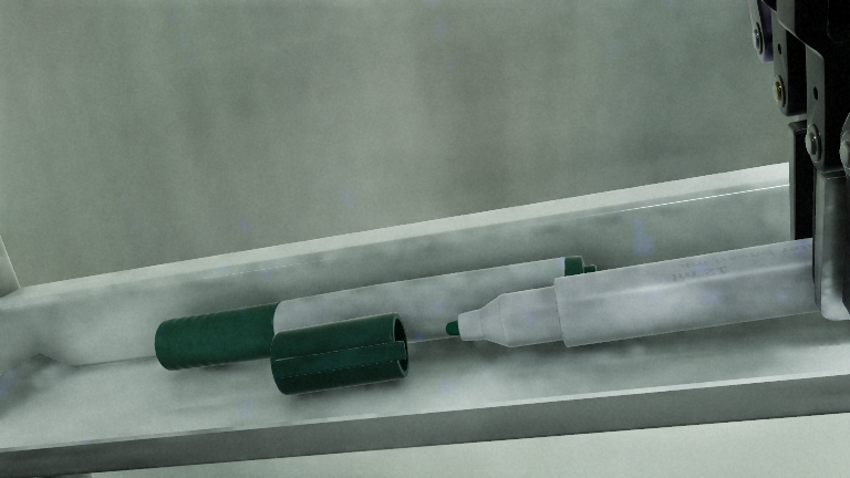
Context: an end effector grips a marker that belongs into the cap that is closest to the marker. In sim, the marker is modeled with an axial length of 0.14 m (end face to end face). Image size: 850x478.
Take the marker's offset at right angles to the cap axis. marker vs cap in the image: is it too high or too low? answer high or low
high
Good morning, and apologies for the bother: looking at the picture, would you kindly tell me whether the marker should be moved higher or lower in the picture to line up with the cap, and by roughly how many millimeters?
Lower, by 2.0 mm
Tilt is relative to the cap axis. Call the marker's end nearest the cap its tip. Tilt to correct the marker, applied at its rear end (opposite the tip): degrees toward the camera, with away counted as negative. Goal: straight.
-5°
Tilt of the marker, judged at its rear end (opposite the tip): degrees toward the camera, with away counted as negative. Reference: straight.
5°
